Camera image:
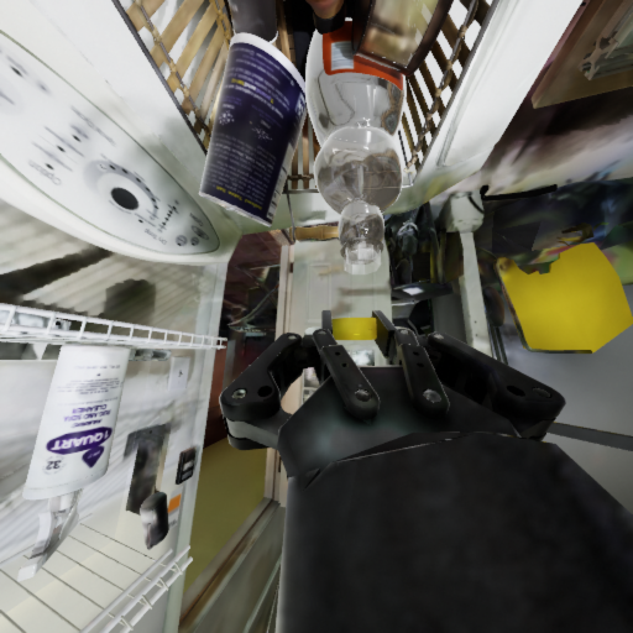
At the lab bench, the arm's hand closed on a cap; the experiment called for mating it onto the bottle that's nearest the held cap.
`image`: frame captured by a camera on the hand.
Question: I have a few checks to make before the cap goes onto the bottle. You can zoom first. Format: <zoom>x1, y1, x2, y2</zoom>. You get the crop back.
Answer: <zoom>280, 230, 410, 360</zoom>
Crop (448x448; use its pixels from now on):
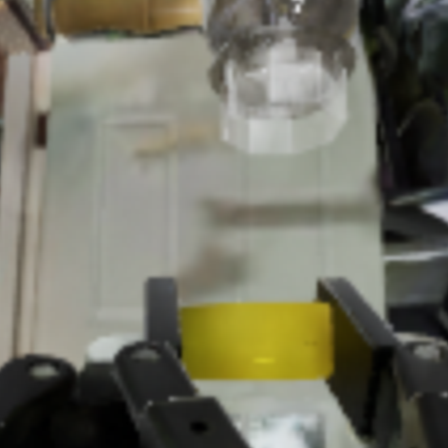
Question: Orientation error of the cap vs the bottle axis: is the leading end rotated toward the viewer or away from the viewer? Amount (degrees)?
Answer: 9° toward
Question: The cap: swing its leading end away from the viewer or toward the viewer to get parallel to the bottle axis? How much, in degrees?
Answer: 9° away
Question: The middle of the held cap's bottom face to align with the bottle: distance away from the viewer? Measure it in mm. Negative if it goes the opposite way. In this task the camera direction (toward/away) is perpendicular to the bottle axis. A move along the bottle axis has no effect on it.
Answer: -4.1
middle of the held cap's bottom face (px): (253, 306)
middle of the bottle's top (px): (282, 130)
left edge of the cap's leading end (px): (178, 308)
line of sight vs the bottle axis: 64°
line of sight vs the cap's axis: 87°
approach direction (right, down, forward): [0.03, -0.97, 0.22]
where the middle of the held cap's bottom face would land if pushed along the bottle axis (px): (250, 140)
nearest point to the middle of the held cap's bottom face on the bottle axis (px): (287, 301)
